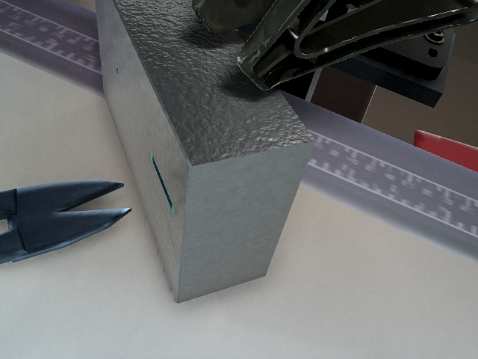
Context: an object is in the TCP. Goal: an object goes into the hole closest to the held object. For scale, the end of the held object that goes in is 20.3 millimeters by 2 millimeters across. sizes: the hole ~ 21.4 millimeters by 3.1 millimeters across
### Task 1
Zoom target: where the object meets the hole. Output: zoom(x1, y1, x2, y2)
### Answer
zoom(0, 99, 260, 359)
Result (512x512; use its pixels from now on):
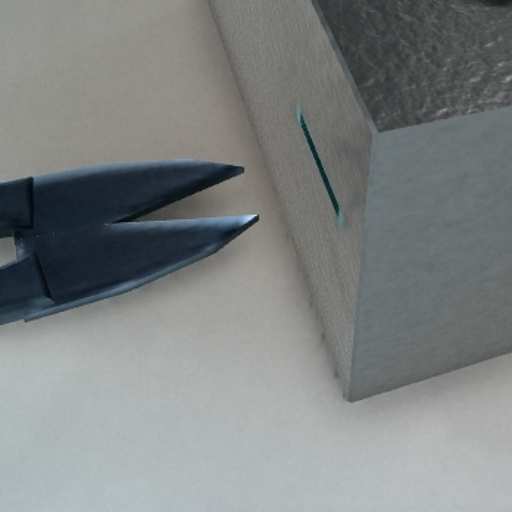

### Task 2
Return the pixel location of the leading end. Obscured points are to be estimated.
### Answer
(251, 193)

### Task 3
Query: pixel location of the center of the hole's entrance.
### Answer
(318, 163)

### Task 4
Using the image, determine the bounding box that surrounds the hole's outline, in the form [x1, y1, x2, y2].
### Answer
[300, 111, 339, 219]

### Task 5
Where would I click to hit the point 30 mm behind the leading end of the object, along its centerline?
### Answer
(59, 239)

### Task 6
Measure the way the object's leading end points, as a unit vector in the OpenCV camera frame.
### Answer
[0.91, -0.23, 0.34]

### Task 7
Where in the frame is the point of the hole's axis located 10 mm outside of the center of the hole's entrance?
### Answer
(257, 176)

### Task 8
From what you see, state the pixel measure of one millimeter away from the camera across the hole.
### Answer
1.3

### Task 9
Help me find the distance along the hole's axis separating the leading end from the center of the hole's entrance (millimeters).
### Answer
10.2 mm

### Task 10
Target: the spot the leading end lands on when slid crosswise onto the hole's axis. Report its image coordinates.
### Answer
(255, 176)

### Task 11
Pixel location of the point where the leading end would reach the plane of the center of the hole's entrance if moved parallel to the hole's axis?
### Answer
(311, 180)

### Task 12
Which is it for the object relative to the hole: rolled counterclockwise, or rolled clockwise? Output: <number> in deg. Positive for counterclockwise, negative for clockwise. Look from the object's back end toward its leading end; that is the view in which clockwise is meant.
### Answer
-7

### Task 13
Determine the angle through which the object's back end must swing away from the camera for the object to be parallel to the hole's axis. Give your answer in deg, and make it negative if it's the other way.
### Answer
-1

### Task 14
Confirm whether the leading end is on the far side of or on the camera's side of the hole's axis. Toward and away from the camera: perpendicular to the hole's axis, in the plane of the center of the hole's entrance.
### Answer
Far side

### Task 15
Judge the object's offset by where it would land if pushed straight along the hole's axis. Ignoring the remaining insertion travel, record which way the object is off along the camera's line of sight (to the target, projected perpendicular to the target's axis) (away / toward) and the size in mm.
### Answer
Away, 9.4 mm

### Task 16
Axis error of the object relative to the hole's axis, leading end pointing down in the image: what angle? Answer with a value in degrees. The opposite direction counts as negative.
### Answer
-1

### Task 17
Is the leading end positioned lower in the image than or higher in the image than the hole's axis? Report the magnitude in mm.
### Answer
Lower, 2.4 mm

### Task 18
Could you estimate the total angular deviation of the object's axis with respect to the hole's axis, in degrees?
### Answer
2°
